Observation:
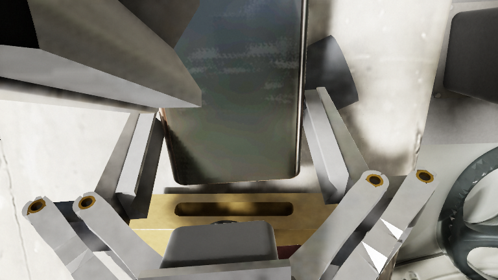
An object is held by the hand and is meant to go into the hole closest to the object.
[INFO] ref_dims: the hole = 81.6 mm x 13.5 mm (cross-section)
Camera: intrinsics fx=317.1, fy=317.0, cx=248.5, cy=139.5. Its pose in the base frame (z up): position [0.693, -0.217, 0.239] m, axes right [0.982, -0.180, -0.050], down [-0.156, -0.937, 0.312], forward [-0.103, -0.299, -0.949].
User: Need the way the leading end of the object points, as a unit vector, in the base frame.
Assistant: [-0.14, -0.96, -0.25]

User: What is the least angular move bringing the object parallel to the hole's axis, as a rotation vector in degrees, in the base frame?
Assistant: [-1, 0, 0]

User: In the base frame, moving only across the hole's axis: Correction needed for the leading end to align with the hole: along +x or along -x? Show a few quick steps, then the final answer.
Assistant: Move right ≈ -4.4 mm, along [0.98, -0.11, -0.13]
Move farther from the camera ≈ 2.8 mm, along [-0.10, 0.25, -0.96]
x: -4.4 × 0.98 + 2.8 × -0.1 = -4.6 mm
Final answer: -x

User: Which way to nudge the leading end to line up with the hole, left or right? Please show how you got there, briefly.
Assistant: Leading end at (237, 178), hole at (233, 209)
Gap along the axis ≈ 28.4 mm
Pushed straight in, it lands at (240, 211)
Its miss has a component of 6.4 px right
Scale that way ≈ 1.47 px/mm
Offset = 6.4 / 1.47 = 4.4 mm
Final answer: Left

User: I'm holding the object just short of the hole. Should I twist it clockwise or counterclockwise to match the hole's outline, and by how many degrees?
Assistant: Clockwise, 5 degrees.

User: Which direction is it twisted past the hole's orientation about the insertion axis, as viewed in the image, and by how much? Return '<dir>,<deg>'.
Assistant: counterclockwise,5

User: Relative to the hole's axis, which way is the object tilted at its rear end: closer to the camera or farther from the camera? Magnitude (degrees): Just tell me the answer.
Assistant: 1 degree closer

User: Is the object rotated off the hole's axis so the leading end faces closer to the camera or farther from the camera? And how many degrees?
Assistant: 1 degree farther

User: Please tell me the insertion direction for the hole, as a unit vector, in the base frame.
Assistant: [-0.14, -0.96, -0.23]
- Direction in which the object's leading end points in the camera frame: [0.04, 0.84, 0.53]
